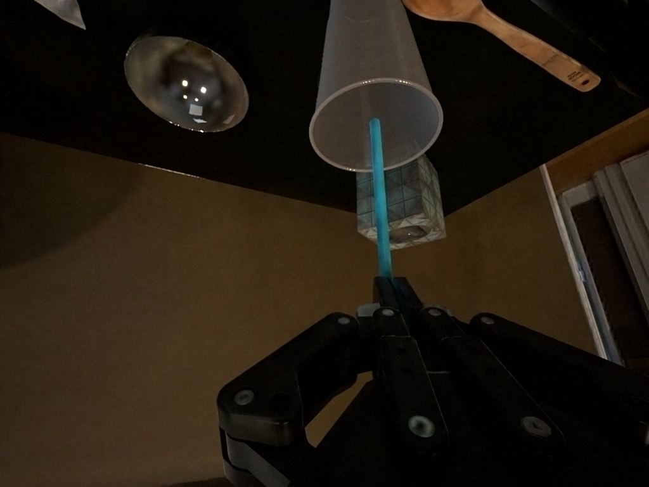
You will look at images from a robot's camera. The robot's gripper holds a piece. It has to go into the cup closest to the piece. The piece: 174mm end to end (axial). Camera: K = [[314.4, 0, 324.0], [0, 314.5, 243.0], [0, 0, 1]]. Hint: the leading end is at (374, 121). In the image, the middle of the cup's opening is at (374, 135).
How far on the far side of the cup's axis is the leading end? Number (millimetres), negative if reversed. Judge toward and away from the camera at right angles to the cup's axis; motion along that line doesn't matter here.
-15.9

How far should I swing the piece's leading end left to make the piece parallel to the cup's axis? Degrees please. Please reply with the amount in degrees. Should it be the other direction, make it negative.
0
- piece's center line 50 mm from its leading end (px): (378, 181)
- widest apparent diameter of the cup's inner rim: 128 px
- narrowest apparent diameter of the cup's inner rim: 86 px
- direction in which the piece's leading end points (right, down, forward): [0.00, -0.93, 0.38]
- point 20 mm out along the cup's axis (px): (376, 157)
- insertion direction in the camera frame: [0.00, -0.93, 0.37]
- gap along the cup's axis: 1.4 mm
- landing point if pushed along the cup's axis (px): (374, 119)
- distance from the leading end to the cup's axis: 15.9 mm
